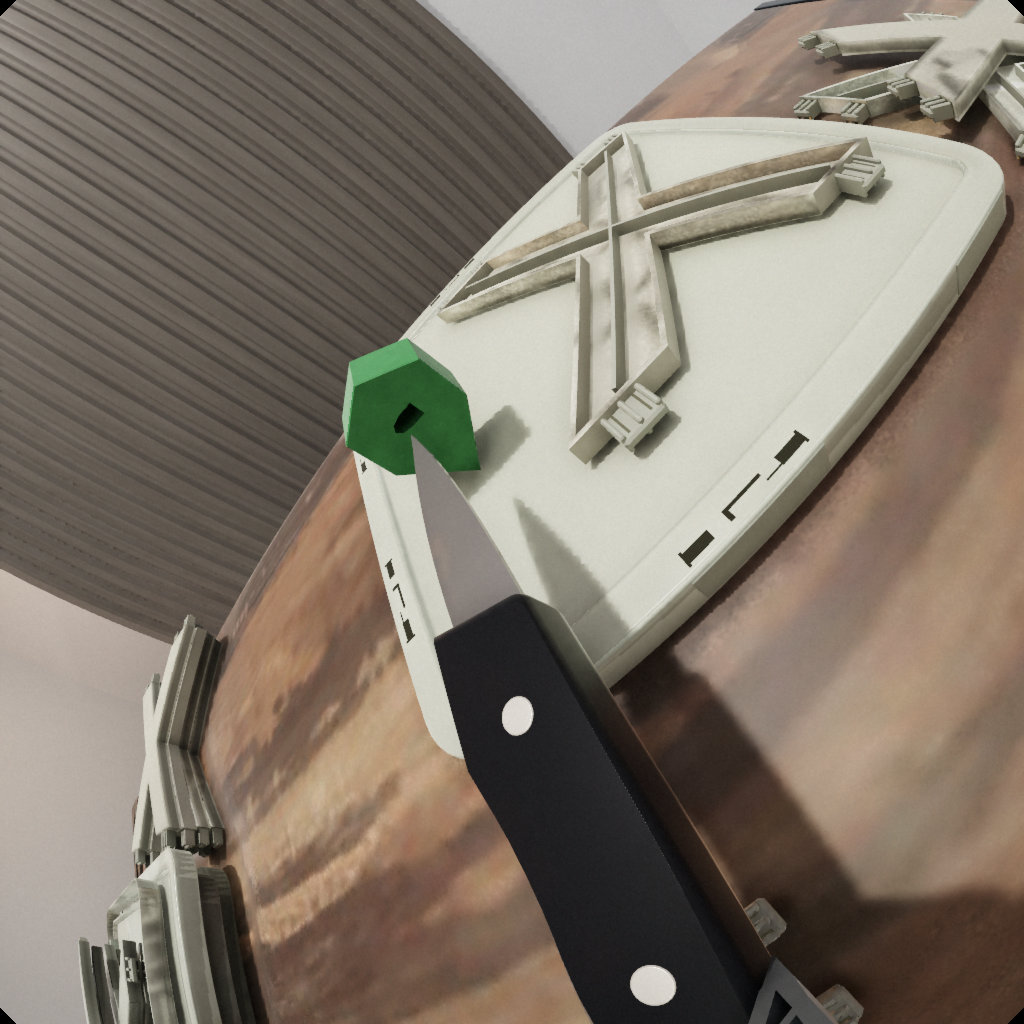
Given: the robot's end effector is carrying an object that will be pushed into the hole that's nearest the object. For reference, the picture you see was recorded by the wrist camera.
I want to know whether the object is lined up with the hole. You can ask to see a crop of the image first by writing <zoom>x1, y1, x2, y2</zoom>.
<zoom>330, 350, 500, 520</zoom>
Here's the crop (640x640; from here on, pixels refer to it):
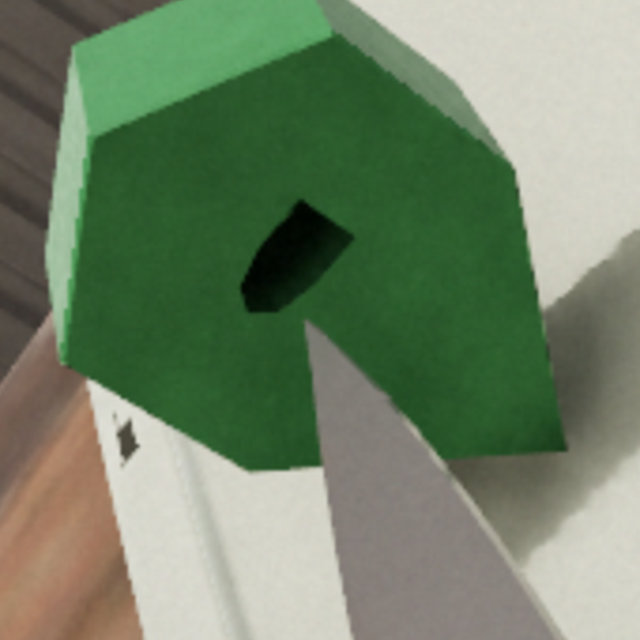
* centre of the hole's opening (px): (287, 266)

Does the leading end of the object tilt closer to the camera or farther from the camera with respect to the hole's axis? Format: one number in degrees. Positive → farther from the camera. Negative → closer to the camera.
-0.1
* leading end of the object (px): (309, 323)
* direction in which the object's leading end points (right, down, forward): [-0.34, -0.59, 0.73]
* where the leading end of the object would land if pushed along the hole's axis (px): (275, 235)

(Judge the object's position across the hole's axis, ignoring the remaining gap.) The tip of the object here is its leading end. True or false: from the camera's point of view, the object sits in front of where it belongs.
True
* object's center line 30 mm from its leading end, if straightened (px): (400, 553)

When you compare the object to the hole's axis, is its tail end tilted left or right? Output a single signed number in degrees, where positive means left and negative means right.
0.1
